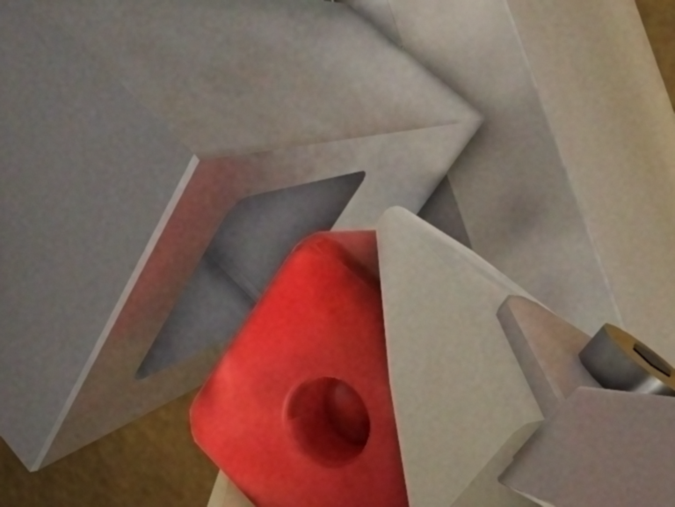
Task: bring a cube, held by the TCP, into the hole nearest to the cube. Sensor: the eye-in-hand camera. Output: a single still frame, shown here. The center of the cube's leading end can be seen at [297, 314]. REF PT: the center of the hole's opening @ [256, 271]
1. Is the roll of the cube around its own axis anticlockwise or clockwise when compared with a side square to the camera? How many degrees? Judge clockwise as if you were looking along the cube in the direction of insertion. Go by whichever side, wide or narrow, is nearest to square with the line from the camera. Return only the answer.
Anticlockwise, 25 degrees
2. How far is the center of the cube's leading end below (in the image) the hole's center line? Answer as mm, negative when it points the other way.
0.3
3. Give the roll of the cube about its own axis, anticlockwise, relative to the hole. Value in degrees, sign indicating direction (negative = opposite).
-10
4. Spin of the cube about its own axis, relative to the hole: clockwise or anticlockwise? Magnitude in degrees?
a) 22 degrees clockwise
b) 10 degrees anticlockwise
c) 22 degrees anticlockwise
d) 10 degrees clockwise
d
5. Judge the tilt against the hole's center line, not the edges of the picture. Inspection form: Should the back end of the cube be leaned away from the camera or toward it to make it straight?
The back end should be leaned 4° away from the camera.
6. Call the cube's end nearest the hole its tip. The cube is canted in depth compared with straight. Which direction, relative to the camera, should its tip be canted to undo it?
Toward the camera
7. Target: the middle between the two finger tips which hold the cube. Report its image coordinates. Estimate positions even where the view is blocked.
[350, 344]
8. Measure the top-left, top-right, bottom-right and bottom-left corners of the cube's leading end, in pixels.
[301, 224], [403, 223], [295, 377], [171, 423]
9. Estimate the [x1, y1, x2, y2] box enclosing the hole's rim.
[128, 168, 371, 385]
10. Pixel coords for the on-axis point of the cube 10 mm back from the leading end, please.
[345, 359]
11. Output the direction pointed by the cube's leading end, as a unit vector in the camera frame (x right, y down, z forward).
[-0.71, -0.62, 0.33]
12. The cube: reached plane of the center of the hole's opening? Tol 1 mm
No
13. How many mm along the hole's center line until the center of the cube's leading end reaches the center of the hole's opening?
9.6 mm
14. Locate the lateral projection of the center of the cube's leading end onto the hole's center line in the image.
[299, 313]
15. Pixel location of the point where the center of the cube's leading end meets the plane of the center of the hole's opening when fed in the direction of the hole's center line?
[254, 271]
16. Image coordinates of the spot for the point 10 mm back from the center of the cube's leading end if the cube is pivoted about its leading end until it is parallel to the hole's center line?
[345, 361]
